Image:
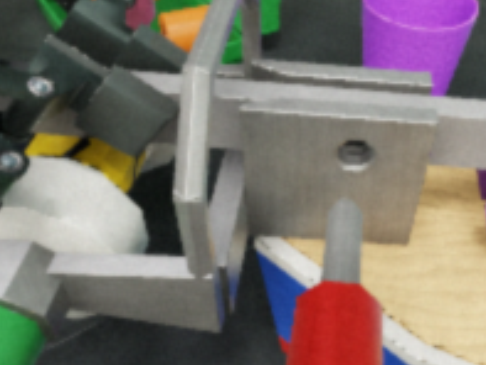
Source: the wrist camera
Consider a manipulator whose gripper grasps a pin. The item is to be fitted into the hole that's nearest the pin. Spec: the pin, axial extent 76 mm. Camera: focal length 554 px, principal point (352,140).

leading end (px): (345,204)
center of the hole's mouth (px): (355,155)
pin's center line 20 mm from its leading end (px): (341,262)
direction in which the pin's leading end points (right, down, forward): [0.03, -0.51, 0.86]
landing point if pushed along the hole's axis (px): (348,154)
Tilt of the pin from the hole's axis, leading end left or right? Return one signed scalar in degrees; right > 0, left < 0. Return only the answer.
1
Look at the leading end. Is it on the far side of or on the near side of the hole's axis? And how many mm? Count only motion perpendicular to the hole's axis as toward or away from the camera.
0 mm
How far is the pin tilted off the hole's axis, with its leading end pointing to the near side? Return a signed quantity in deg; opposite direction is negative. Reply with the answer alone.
-12
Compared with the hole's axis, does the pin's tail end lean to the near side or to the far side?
near side
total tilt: 12°
